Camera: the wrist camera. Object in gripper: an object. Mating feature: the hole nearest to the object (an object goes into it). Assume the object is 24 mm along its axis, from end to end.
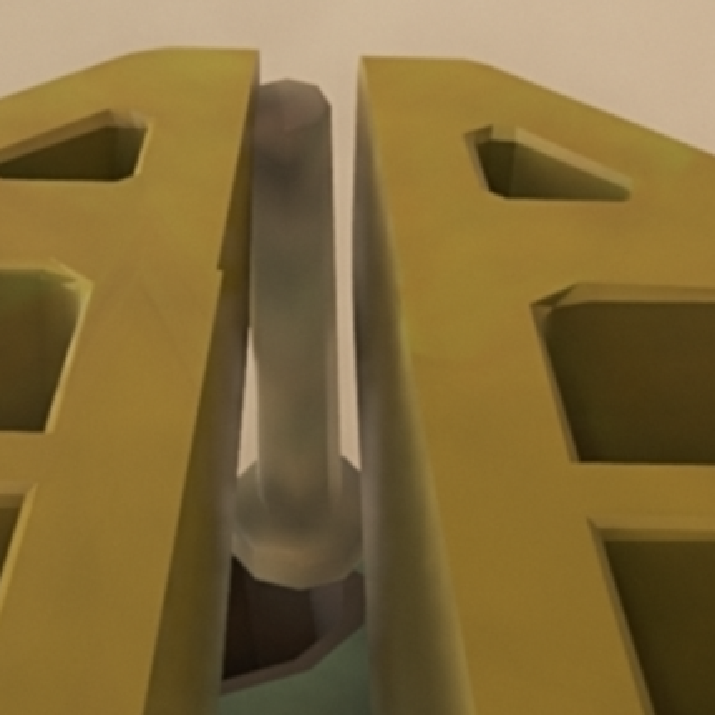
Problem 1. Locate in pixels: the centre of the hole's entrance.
(232, 614)
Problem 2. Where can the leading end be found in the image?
(301, 534)
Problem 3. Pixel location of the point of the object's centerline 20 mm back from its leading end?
(289, 181)
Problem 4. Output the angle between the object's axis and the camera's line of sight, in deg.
44°
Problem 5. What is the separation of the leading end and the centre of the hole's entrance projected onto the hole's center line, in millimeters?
3.5 mm
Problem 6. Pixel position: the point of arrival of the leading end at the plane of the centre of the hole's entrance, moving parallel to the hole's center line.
(312, 605)
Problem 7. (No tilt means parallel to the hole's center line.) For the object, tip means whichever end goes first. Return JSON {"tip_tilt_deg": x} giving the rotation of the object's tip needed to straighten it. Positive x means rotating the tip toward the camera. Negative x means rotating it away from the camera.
{"tip_tilt_deg": 18}
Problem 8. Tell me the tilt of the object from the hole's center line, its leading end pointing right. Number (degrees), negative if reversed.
-5
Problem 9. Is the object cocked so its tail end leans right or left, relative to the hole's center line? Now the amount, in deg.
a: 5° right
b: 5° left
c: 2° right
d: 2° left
a
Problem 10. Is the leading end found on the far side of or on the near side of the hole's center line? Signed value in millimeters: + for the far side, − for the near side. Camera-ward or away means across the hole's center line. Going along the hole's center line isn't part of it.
-0.5
